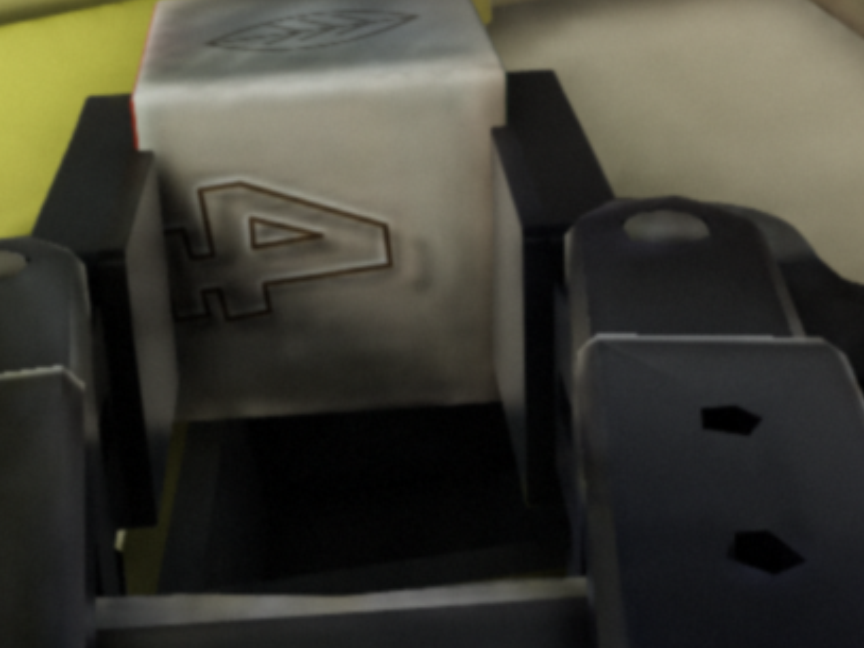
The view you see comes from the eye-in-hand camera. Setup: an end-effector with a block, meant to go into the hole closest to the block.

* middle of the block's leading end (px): (330, 336)
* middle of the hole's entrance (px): (404, 439)
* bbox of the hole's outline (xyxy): [198, 313, 628, 592]
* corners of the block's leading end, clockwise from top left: (181, 280), (468, 261), (512, 405), (164, 428)
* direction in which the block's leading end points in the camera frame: [0.07, 0.93, 0.37]
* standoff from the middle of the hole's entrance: 2.5 mm
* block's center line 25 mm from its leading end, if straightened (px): (270, 89)

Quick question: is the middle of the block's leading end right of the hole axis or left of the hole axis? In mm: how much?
left, 4.3 mm

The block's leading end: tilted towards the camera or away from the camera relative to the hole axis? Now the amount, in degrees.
towards, 1 degree

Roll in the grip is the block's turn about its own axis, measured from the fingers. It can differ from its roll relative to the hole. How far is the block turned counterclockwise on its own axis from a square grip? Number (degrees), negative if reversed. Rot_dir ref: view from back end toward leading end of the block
+1

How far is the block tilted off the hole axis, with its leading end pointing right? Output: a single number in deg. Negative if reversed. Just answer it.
-9

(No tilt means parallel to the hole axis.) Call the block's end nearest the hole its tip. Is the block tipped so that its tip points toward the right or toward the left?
Its tip points toward the left.

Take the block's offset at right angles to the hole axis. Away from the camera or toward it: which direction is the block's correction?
Toward the camera.

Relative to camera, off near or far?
Far

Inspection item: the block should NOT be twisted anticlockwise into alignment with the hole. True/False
True

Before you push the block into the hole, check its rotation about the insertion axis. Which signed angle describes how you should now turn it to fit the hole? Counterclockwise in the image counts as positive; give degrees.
-4°

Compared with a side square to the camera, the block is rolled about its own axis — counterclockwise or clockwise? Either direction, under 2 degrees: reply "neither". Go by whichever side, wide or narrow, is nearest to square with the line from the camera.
neither
